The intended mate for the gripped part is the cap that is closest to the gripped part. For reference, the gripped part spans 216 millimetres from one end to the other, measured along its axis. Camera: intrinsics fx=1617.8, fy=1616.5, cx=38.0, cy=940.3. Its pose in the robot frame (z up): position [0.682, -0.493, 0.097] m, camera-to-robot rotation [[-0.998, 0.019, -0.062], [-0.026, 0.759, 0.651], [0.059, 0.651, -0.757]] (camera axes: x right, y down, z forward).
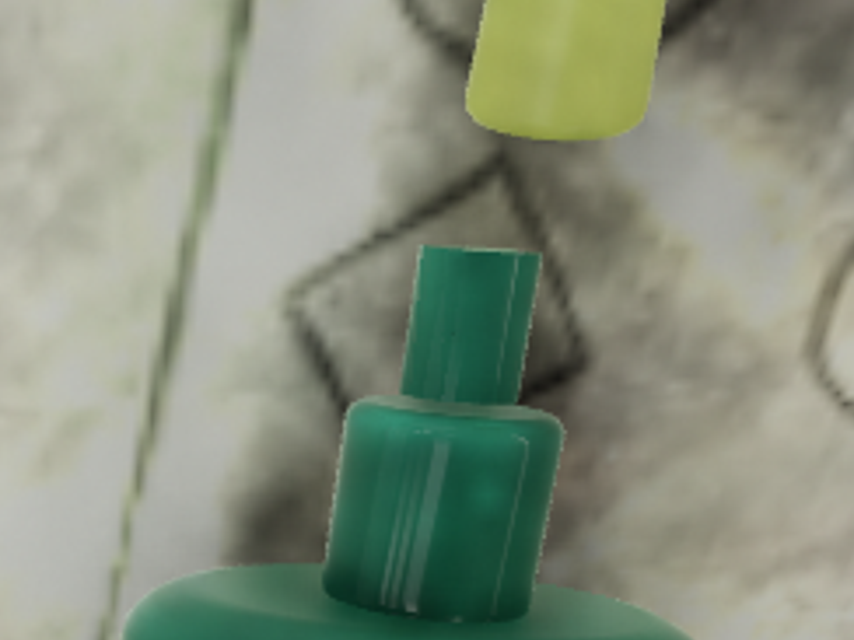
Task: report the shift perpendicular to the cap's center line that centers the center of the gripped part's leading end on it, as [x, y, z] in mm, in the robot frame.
[-3.0, -0.1, 1.2]
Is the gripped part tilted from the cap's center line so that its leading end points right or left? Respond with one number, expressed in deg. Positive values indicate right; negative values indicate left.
-1
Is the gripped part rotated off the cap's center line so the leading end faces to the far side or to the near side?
Far side
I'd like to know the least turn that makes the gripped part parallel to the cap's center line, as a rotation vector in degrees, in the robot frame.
[-15, 0, 4]
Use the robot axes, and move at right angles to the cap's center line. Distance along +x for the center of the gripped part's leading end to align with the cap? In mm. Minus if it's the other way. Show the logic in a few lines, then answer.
Move right ≈ 3.2 mm, along [-0.95, -0.03, 0.32]
Move to the far side ≈ -0.2 mm, along [-0.32, -0.01, -0.95]
x: 3.2 × -0.95 + -0.2 × -0.32 = -3.0 mm
So: -3.0
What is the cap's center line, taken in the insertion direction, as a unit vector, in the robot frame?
[0.03, -1.00, 0.00]
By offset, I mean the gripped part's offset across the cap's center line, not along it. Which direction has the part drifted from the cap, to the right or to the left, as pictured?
It has drifted to the left.
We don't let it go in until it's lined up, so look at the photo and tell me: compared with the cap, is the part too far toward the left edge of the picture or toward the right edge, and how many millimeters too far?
Toward the left edge, 3.2 mm
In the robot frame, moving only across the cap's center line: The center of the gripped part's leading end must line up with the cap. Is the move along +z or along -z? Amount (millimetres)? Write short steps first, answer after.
Move right ≈ 3.2 mm, along [-0.95, -0.03, 0.32]
Move to the far side ≈ -0.2 mm, along [-0.32, -0.01, -0.95]
z: 3.2 × 0.32 + -0.2 × -0.95 = 1.2 mm
So: +z, 1.2 mm
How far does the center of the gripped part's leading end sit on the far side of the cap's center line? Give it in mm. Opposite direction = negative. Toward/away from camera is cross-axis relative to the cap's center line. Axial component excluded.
0.2
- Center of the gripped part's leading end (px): (481, 249)
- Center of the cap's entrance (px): (552, 119)
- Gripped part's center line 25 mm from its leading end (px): (425, 595)
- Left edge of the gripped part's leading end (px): (419, 244)
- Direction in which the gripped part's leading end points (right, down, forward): [0.06, -0.90, -0.43]
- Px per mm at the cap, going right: 15.3
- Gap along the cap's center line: 8.8 mm
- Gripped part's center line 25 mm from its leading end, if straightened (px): (427, 566)
